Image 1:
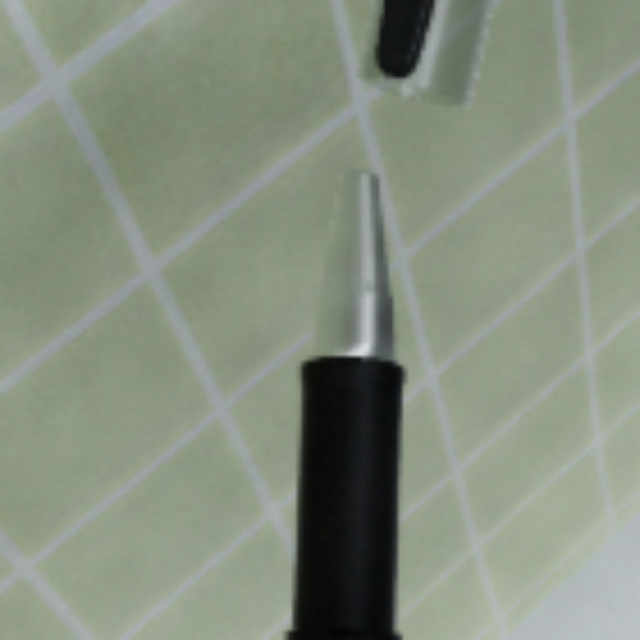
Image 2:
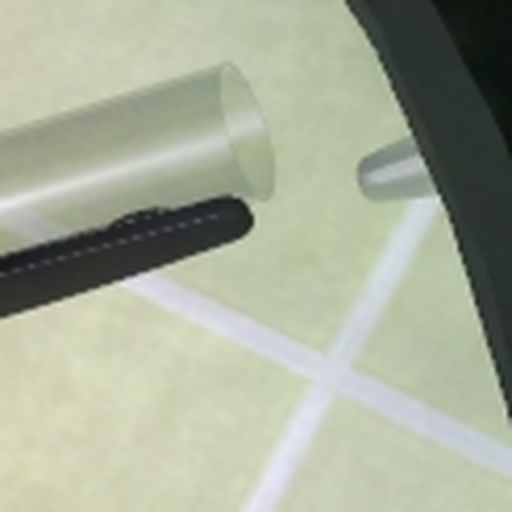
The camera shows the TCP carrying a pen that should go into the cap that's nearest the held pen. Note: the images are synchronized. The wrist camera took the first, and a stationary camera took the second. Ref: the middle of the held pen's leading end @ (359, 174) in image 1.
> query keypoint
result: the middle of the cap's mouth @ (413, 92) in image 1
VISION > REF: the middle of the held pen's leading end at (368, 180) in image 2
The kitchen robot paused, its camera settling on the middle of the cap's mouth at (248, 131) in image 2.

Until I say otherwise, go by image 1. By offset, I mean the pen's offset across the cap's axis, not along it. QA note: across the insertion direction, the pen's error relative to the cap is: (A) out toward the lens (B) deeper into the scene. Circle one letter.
A
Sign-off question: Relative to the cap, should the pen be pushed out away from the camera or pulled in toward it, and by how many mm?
Out away from the camera, 5.5 mm
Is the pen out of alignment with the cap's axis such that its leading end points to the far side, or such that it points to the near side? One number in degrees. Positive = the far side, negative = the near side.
16
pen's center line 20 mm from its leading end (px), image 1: (350, 423)
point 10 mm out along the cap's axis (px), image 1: (385, 214)
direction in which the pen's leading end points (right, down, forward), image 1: [0.03, -1.00, 0.01]
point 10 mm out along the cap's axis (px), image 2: (389, 89)
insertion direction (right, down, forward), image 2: [-0.95, 0.28, 0.13]
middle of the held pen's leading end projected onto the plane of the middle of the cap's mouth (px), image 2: (259, 212)
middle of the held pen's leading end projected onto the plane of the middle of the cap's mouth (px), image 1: (380, 76)
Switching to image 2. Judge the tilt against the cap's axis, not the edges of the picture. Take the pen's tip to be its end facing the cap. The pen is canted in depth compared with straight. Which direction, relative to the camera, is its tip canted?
Away from the camera
